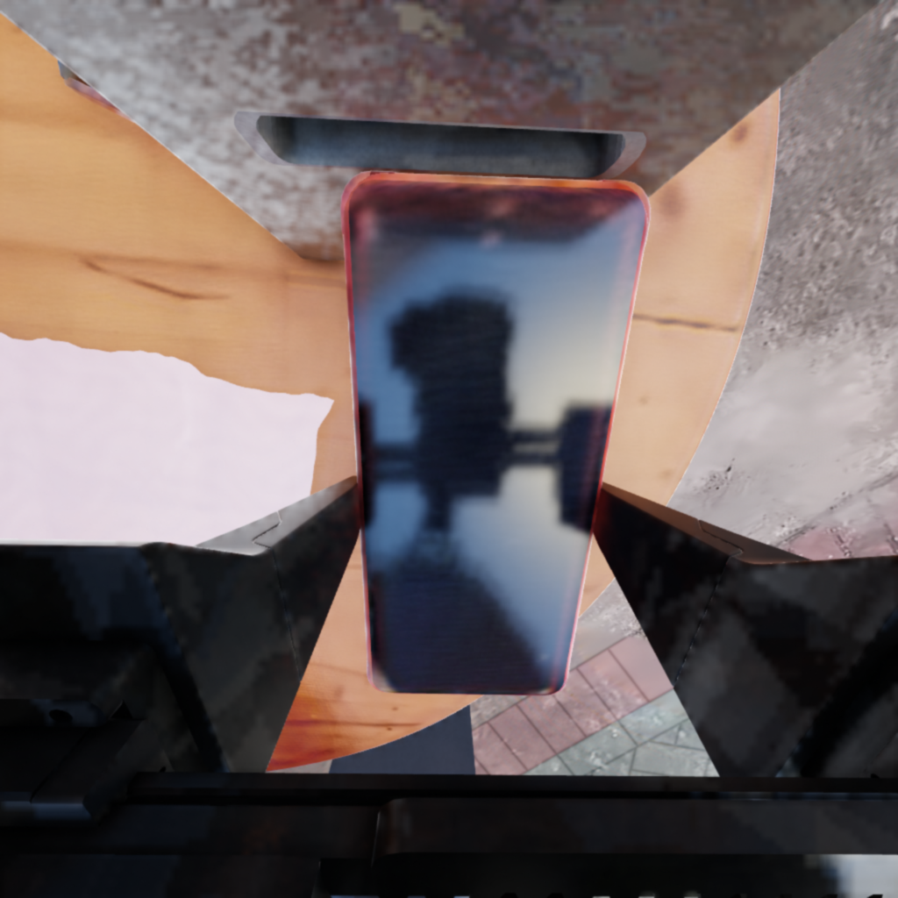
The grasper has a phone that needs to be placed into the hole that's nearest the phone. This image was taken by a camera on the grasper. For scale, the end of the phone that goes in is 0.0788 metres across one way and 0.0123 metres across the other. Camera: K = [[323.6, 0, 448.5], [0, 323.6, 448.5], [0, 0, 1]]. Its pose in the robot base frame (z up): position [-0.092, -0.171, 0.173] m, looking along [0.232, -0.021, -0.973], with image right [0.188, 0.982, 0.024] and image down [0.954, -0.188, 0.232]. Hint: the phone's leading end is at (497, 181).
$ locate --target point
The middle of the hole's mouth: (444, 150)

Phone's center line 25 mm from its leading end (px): (490, 289)
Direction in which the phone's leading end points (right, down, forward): [0.03, -0.96, -0.29]
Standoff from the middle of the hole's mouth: 3 mm
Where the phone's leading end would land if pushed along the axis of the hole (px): (498, 167)
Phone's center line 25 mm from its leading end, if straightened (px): (491, 288)
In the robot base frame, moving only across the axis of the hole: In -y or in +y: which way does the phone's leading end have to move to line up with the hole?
-y
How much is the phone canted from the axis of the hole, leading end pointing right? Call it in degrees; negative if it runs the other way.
0
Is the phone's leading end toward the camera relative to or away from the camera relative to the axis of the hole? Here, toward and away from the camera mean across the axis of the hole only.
Away
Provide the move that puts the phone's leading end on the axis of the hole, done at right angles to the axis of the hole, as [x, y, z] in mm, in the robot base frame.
[-2.9, -13.2, 5.5]
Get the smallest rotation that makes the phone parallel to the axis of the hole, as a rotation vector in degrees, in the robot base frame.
[-1, -3, 0]
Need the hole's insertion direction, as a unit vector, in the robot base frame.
[-0.98, 0.21, 0.00]
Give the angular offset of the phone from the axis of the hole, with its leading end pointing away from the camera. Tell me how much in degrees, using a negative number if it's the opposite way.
-3
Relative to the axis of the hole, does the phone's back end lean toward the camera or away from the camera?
Away
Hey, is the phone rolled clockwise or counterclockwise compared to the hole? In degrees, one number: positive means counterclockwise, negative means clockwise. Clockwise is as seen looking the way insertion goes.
1
